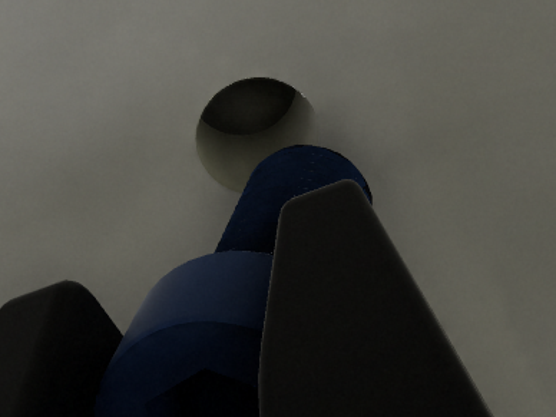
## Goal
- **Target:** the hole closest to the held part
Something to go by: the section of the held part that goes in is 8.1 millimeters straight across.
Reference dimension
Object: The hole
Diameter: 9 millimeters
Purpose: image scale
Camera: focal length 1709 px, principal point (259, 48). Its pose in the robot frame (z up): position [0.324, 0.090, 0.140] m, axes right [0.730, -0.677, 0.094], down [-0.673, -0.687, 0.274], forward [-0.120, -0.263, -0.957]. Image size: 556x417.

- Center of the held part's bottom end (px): (309, 200)
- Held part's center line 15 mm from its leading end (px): (267, 310)
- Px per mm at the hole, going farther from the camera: 12.7
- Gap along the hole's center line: 18 mm
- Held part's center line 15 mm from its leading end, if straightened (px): (342, 297)
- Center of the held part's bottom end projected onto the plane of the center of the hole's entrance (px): (279, 113)
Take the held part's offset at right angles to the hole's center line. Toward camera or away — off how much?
1 mm toward the camera.
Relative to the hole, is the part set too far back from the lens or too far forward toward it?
Too far forward toward the lens, 1 mm.
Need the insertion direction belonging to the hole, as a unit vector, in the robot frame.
[0.00, 0.00, -1.00]
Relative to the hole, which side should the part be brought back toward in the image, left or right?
Left
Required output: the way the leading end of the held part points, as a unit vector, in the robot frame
[0.24, -0.14, -0.96]
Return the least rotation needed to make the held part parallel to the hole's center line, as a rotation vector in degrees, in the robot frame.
[8, 14, 0]
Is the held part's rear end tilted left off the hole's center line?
Yes
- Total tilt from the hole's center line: 16°
